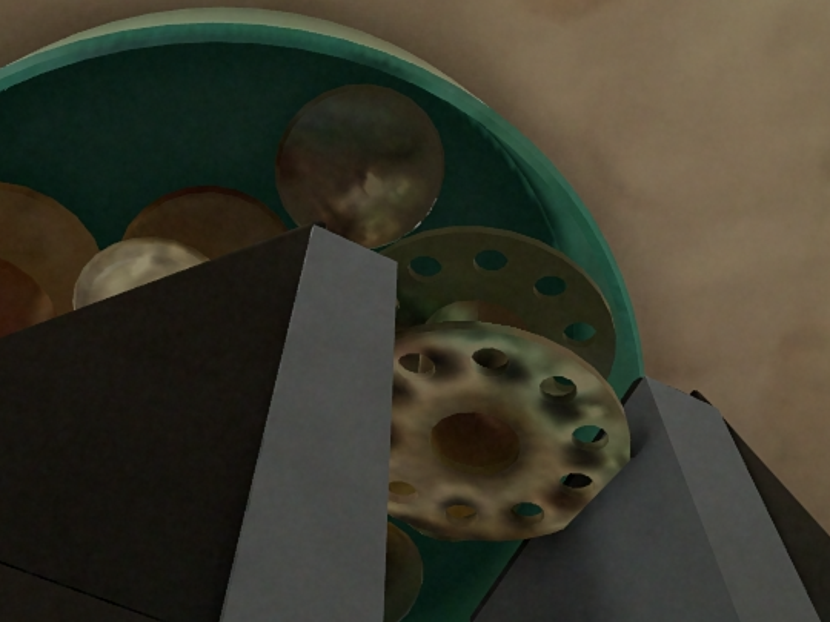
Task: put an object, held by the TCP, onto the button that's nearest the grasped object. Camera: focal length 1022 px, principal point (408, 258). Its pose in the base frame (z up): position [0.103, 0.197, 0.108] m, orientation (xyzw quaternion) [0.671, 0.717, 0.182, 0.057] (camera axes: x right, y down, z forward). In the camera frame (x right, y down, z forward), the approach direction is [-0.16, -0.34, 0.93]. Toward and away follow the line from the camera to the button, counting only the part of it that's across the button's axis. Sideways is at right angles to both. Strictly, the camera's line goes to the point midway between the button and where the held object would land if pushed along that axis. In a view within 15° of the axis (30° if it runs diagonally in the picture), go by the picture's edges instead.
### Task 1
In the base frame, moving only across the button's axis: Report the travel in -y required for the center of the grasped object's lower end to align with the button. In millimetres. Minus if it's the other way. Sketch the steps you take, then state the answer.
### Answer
Move right ≈ -2.5 mm, along [-0.51, 0.86, 0.00]
Move away from the camera ≈ -5.6 mm, along [0.86, 0.51, 0.00]
y: -2.5 × 0.86 + -5.6 × 0.51 = -5.0 mm
So: 5.0

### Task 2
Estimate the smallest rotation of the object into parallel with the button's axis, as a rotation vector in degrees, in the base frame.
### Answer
[-14, -19, 0]

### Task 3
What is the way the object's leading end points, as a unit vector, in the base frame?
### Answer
[-0.32, 0.23, -0.92]

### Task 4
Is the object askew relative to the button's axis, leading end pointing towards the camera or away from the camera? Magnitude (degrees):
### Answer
Towards, 9 degrees

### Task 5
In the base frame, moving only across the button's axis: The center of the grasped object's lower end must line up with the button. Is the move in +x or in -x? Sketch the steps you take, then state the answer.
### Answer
Move right ≈ -2.5 mm, along [-0.51, 0.86, 0.00]
Move away from the camera ≈ -5.6 mm, along [0.86, 0.51, 0.00]
x: -2.5 × -0.51 + -5.6 × 0.86 = -3.5 mm
So: -x

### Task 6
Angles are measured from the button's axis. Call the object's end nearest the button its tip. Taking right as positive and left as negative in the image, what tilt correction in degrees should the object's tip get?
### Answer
-21°

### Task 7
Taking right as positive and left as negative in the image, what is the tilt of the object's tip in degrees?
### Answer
21°

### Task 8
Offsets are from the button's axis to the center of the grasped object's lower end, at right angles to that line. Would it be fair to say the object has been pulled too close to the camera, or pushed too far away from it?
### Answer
pushed

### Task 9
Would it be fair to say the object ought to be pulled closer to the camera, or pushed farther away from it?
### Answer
pulled
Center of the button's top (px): (361, 172)
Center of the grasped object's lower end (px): (477, 335)
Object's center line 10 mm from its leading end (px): (468, 433)

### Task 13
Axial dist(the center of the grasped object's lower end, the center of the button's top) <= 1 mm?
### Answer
No
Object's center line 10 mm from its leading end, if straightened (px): (511, 397)
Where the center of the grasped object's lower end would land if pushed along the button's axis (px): (406, 207)
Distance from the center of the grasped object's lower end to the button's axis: 6.2 mm
